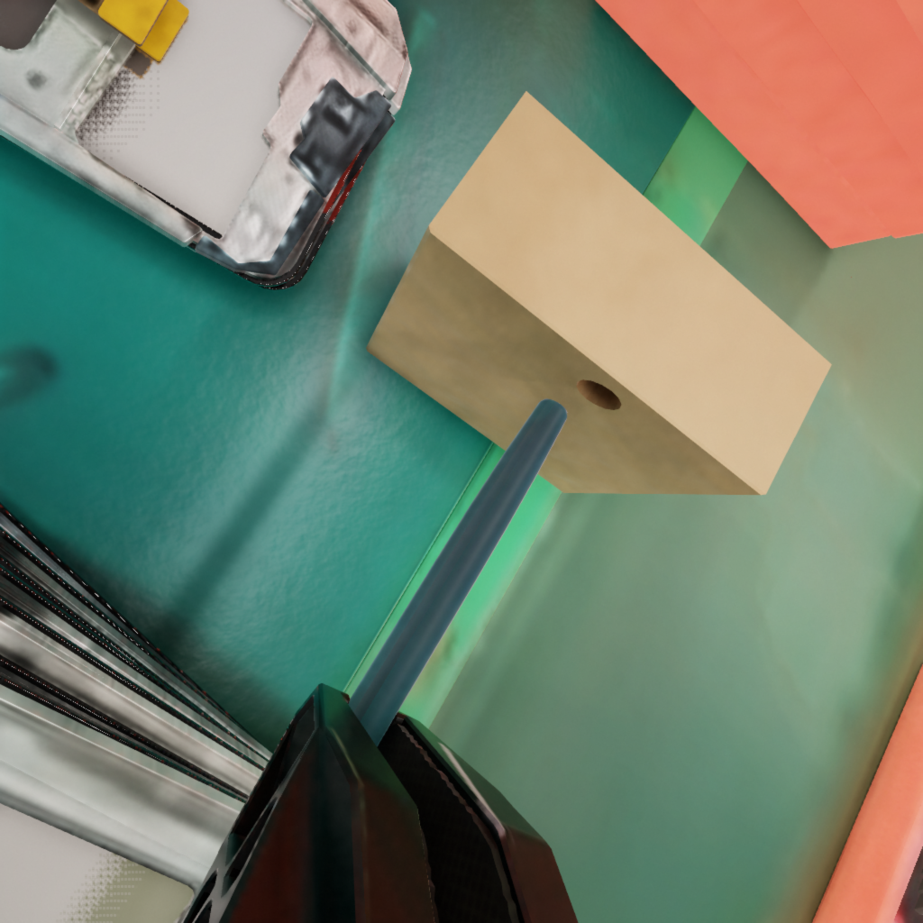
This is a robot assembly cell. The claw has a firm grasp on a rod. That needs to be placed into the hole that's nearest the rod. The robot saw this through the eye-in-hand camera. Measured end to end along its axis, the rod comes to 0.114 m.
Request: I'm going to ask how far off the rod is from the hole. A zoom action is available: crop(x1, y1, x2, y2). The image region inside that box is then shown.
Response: crop(400, 270, 680, 550)
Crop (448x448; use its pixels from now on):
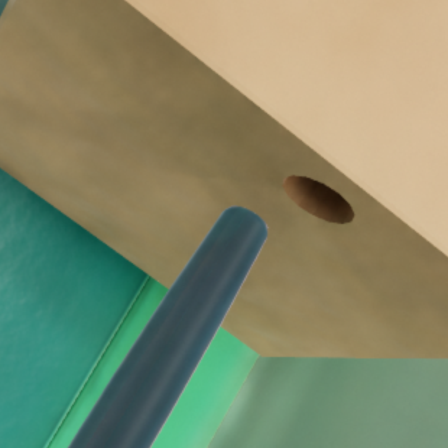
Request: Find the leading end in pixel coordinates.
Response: (250, 215)
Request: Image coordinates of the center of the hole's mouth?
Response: (317, 200)
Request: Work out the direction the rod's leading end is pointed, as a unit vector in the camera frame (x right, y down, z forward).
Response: [0.52, -0.83, 0.20]
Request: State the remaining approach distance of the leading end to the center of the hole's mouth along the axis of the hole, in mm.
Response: 7.0 mm
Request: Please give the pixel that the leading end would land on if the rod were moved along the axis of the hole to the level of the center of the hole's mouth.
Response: (284, 160)
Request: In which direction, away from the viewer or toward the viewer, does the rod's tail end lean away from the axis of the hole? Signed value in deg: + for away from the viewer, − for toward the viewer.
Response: 0
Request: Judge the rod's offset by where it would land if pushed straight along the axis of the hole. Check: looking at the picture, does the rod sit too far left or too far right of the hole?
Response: Too far left
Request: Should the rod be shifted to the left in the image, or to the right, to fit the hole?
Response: It should be shifted to the right.
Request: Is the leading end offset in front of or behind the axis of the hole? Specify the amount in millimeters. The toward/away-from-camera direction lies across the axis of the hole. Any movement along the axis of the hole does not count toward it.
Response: 4.5 mm in front
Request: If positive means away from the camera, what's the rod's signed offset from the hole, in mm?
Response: -4.5 mm
